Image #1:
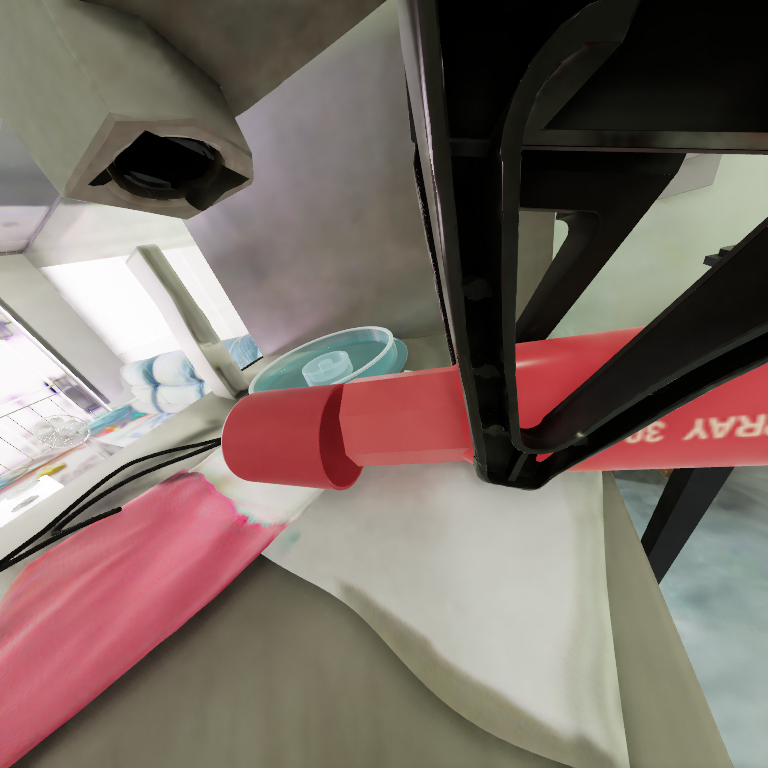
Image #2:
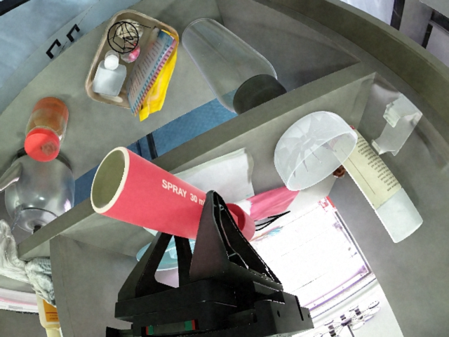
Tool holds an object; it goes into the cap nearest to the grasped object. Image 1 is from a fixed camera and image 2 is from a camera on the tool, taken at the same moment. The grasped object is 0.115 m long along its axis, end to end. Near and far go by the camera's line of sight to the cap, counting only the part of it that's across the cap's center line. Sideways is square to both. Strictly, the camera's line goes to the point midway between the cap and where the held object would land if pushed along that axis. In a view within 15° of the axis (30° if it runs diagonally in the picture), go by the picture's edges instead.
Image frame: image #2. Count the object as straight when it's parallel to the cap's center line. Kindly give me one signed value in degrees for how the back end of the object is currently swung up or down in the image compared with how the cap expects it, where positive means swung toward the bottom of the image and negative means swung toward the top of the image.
+5°

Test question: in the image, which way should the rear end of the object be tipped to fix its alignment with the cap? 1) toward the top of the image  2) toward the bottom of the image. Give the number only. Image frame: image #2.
1

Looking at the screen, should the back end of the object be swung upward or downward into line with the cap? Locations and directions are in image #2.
upward

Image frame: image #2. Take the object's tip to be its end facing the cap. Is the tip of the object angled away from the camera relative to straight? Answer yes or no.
no

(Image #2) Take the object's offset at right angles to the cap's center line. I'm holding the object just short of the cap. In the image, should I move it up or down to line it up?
up
